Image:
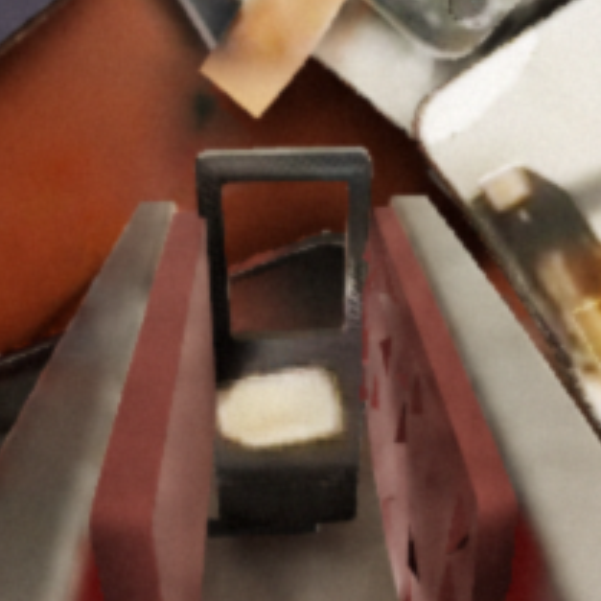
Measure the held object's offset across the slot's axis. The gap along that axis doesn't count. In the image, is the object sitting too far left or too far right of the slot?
Right
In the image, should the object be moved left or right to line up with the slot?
Left
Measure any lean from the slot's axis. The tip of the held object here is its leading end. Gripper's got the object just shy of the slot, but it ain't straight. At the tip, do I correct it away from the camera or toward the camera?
Toward
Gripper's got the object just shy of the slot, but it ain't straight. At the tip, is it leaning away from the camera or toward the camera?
Away
